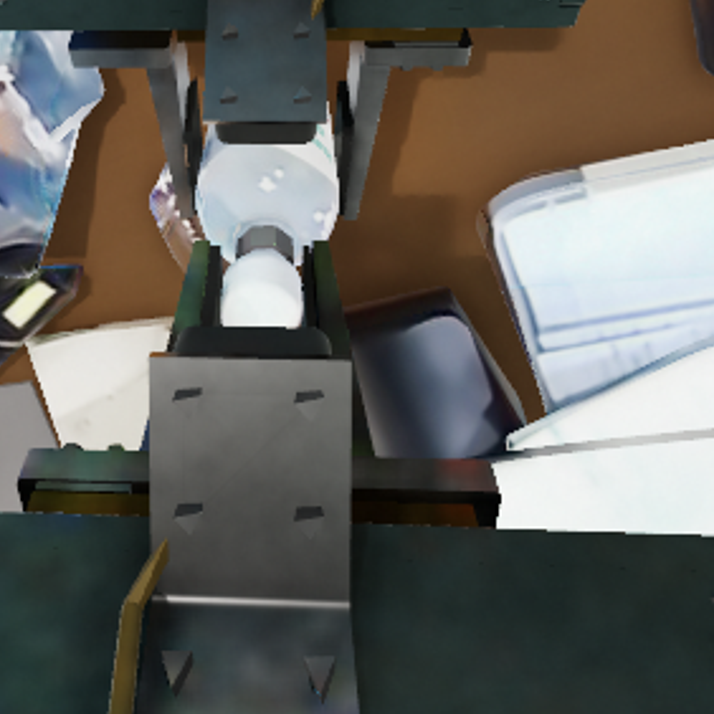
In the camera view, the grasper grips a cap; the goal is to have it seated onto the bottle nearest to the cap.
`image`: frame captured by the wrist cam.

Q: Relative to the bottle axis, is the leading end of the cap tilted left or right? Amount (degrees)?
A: Right, 0.3°
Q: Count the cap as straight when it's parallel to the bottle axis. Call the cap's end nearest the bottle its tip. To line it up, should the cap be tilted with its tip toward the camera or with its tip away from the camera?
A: Tilt it 7.9° with its tip toward the camera.
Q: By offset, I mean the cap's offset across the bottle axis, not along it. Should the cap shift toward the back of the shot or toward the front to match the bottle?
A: Toward the front
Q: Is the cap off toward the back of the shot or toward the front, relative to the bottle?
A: Toward the back
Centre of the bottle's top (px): (264, 269)
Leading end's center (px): (261, 287)
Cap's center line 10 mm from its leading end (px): (261, 308)
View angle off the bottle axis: 38.7°
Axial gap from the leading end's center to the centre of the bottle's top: 4.3 mm
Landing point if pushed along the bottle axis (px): (262, 277)
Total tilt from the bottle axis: 7.9°
